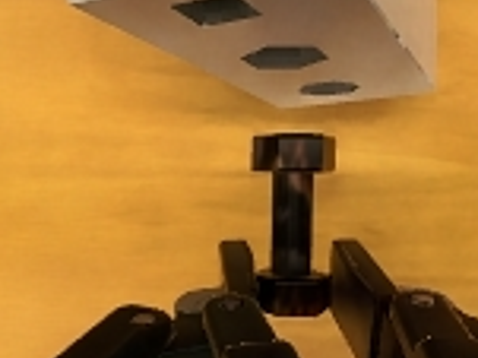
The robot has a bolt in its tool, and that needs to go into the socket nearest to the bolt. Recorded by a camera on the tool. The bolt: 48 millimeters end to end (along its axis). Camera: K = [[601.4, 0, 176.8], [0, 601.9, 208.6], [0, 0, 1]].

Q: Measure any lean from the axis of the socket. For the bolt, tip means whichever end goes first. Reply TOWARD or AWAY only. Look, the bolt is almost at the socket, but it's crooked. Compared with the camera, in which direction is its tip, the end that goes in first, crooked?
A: TOWARD
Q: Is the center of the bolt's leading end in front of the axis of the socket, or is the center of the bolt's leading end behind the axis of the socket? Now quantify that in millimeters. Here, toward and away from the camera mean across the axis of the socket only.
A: Hard to tell from this view: somewhere between 1.0 mm behind and 14.0 mm behind. A closer look or another angle would help.
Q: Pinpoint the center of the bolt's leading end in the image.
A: (294, 133)
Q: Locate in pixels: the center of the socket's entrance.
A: (284, 58)
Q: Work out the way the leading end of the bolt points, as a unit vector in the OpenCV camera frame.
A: [0.01, -1.00, -0.08]
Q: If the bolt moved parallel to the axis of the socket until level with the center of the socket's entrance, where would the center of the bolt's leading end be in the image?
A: (294, 65)
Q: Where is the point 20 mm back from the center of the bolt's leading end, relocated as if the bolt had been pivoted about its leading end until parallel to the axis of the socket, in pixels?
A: (294, 207)
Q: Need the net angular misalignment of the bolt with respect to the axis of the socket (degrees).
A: 7
